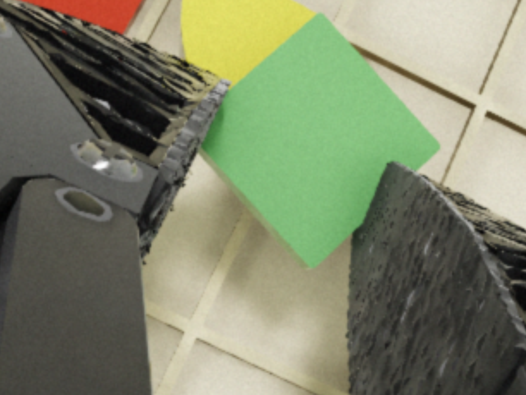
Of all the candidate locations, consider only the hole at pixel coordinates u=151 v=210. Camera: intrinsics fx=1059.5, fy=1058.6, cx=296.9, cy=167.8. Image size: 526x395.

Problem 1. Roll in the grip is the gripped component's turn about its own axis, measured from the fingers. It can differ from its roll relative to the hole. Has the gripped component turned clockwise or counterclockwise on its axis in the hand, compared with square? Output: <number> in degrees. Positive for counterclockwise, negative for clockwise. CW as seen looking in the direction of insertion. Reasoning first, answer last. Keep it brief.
Across its leading end, its midline runs from (248, 76) to (369, 210)
Square in the fingers, that would run from (227, 104) to (389, 182)
So it's rolled about 23° clockwise
Answer: -23
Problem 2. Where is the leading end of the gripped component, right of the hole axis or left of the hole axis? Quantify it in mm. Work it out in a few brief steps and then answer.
Leading end at (309, 143), hole at (151, 210)
Gap along the axis ≈ 30.6 mm
Pushed straight in, it lands at (276, 186)
Its miss has a component of 124.9 px right
Scale that way ≈ 5.84 px/mm
Offset = 124.9 / 5.84 = 21.4 mm
Answer: Right, 21.4 mm
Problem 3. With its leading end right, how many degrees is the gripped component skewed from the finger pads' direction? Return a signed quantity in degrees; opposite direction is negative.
0
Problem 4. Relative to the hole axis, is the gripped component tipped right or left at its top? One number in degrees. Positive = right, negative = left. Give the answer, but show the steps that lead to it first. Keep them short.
Leading end at (309, 143)
10 mm back along its center line: (324, 131)
If it were straight, that would be at (323, 125)
The difference has a component of 1.7 px right
At about 7.19 px/mm, that's 1.7 / 7.19 = 0.2 mm
Its top leans asin(0.2 / 10) = 1° that way, so its leading end points left
Answer: 1
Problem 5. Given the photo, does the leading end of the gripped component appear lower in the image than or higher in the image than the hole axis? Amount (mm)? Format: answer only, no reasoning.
Higher, 4.8 mm
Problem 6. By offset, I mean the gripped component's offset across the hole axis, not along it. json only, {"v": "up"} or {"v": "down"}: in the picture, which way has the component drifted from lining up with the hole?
{"v": "up"}
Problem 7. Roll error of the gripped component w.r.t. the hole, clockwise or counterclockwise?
Clockwise
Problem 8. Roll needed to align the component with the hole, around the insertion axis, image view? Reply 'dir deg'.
ccw 22
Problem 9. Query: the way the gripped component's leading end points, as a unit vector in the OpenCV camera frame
[-0.20, 0.15, 0.97]
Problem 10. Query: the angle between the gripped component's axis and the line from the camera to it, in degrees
16°
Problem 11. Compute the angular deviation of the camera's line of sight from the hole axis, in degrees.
11°
